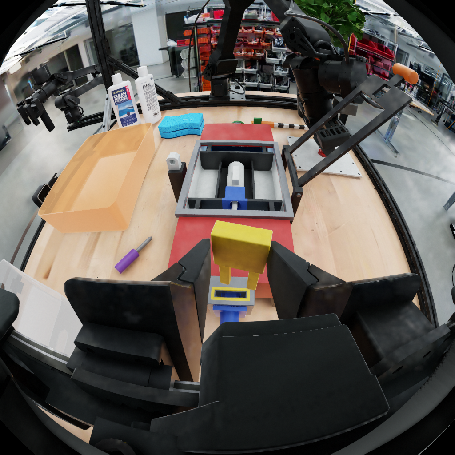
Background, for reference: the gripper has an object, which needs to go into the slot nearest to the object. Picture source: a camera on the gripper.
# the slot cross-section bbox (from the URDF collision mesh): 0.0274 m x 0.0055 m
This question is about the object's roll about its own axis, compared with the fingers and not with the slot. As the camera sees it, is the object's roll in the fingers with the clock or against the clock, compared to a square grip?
with the clock
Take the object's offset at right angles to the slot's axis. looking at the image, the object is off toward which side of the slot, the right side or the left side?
the right side
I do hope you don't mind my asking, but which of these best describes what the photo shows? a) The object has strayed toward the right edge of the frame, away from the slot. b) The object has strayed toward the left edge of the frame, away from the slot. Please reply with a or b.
a
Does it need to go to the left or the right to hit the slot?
left
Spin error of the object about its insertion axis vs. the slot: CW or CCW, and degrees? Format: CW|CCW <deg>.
CW 11.7
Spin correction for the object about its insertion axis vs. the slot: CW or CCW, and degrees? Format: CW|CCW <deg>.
CCW 11.7
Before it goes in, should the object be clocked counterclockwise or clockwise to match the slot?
counterclockwise
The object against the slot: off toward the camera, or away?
toward the camera
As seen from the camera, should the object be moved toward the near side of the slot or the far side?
far
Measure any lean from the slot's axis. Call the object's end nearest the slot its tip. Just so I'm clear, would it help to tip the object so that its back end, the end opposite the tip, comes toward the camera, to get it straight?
Yes
